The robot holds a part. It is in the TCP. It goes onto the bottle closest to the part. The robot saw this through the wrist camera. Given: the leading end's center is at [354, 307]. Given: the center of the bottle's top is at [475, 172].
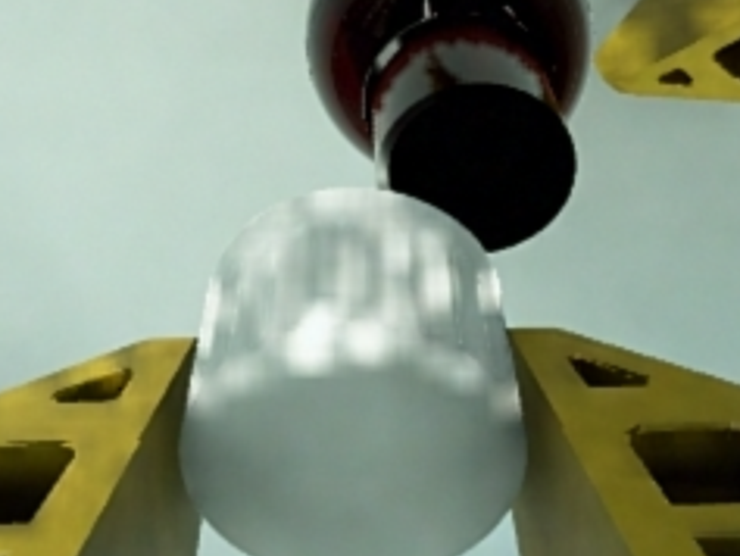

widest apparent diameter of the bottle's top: 202 px
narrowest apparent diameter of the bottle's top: 170 px
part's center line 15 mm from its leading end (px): [353, 428]
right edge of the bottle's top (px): [577, 162]
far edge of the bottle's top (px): [481, 255]
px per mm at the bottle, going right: 7.9
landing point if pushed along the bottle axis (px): [355, 172]

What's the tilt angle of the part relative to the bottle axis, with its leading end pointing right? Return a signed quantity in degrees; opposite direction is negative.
0

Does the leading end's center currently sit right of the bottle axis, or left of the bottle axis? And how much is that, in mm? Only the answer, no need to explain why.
15.3 mm left
